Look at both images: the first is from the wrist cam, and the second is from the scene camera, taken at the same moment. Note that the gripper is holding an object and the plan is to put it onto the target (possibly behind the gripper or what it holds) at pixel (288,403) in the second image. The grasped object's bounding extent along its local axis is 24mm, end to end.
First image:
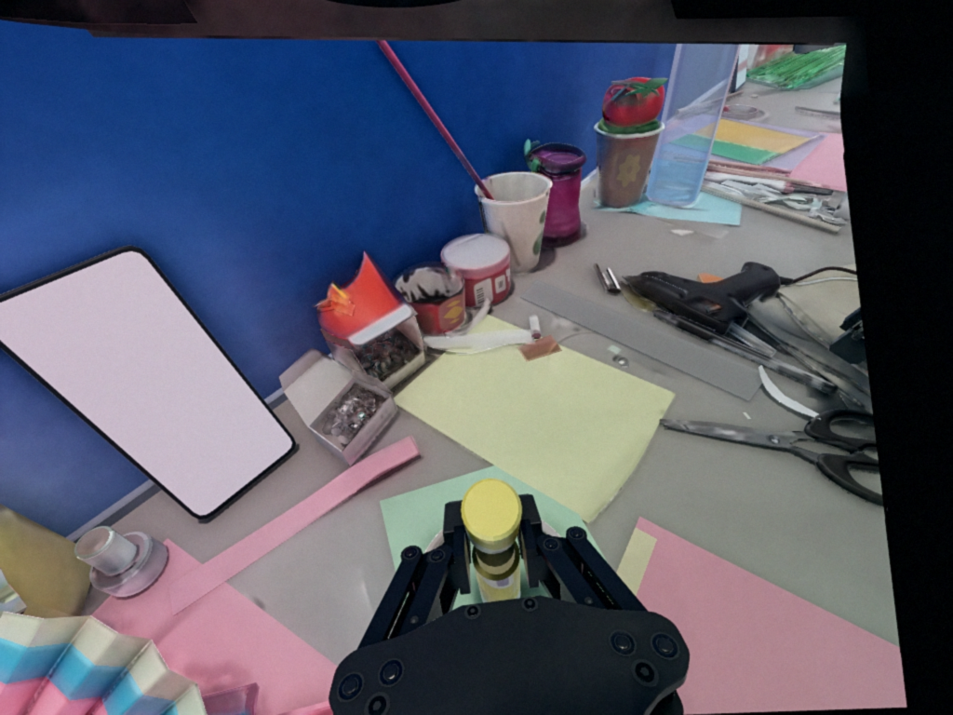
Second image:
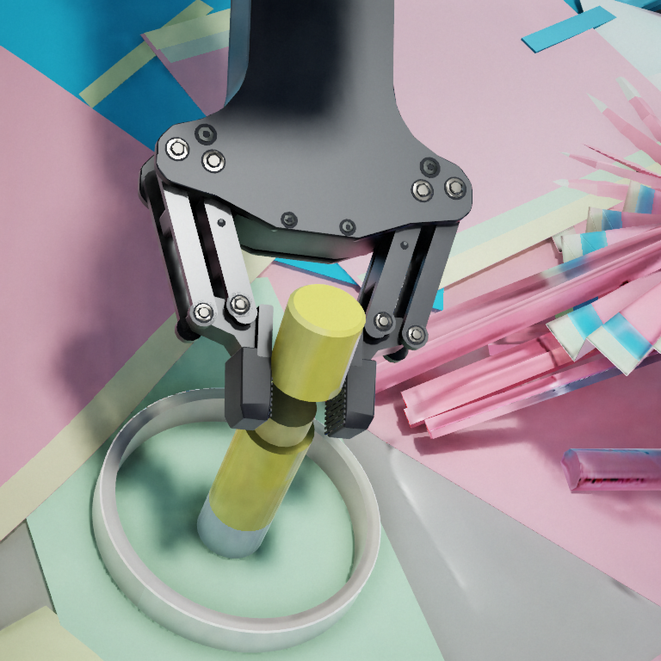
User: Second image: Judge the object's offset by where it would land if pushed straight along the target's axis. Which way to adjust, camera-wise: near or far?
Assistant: Far.
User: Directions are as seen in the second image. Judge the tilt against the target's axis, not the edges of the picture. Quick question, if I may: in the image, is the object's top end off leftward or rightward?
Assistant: It is off 5° leftward.
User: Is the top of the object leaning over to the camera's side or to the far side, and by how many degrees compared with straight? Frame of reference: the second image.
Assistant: To the far side, 8 degrees.
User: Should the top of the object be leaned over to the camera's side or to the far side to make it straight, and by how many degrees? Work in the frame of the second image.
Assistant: To the camera's side, 8 degrees.
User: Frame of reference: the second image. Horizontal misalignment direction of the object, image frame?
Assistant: right
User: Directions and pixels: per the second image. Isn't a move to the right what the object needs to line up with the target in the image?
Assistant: No
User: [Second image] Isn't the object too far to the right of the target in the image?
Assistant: Yes
